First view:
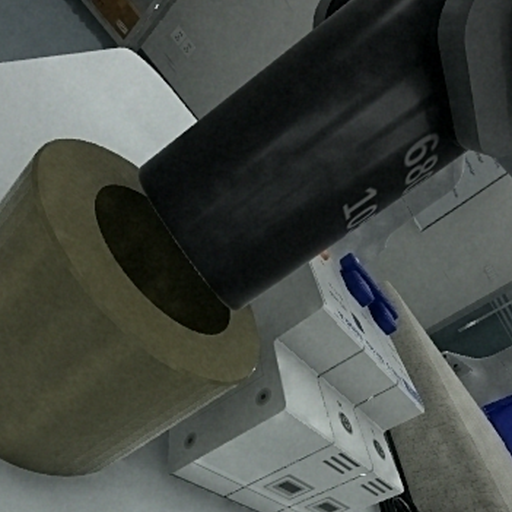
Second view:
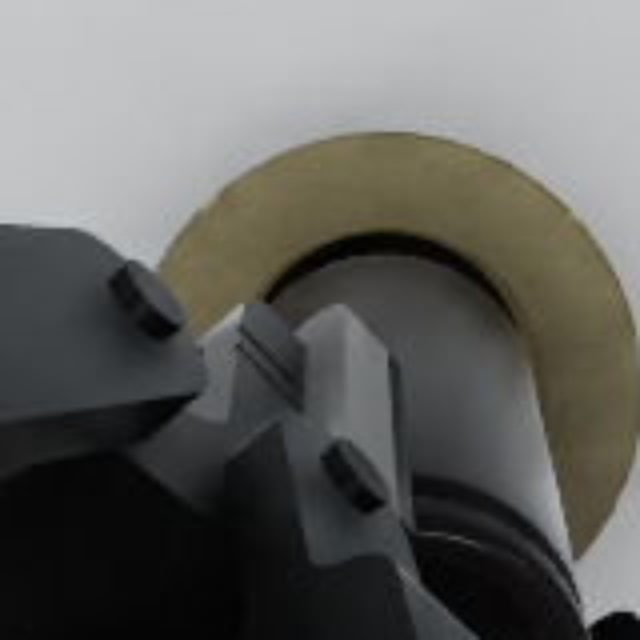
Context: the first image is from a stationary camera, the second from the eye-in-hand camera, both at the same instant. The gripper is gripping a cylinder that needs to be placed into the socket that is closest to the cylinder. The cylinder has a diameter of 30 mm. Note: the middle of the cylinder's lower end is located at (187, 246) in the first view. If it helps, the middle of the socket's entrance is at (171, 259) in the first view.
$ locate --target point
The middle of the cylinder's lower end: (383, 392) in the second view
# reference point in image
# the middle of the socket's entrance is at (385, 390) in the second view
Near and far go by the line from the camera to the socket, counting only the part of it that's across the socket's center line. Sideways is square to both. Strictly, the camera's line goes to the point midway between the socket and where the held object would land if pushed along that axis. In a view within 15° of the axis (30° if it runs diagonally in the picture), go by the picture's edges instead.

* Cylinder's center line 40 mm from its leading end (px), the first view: (376, 106)
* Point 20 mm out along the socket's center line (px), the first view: (252, 186)
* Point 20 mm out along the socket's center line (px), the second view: (386, 402)
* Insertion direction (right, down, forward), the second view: [-0.05, 0.04, 1.00]
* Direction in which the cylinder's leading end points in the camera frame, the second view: [-0.06, -0.26, 0.96]
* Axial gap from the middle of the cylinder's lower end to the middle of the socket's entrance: 4.3 mm
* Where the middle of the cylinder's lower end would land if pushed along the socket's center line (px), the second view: (383, 390)
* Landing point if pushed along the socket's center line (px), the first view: (171, 260)

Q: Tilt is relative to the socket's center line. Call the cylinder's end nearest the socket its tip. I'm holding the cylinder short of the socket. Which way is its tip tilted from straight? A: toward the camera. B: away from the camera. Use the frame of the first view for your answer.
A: A

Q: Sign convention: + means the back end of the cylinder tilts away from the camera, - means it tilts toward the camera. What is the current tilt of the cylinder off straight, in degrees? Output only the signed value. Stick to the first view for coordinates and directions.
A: +17

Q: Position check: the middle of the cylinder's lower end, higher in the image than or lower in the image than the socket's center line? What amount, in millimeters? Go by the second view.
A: Higher, 0.1 mm
